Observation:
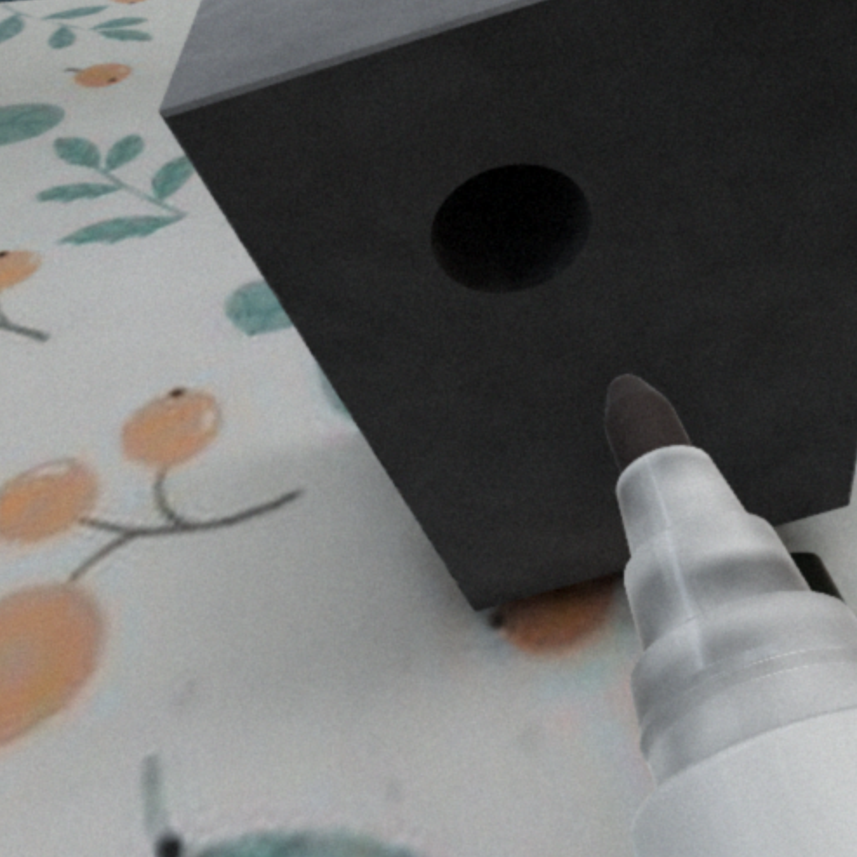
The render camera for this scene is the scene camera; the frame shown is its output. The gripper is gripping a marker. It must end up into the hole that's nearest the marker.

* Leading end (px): (623, 383)
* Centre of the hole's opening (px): (512, 233)
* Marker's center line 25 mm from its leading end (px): (789, 767)
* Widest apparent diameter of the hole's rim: 163 px
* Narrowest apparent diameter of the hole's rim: 125 px
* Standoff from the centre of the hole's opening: 27.1 mm
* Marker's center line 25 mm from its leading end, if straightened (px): (780, 781)
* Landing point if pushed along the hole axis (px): (543, 181)

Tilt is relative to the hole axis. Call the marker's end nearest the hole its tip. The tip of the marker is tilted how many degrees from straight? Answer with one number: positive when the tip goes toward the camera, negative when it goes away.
-4.2°

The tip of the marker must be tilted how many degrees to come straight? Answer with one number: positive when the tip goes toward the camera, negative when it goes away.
+4.2°

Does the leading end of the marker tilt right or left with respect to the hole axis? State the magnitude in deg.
Left, 1.3°

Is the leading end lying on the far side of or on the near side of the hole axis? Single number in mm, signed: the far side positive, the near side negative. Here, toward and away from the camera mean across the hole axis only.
-5.2

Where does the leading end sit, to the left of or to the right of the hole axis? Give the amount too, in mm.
Right, 5.0 mm

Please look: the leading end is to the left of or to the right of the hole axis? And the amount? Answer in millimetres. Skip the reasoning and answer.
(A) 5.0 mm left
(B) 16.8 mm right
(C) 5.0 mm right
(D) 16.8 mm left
C
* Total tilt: 4.4°
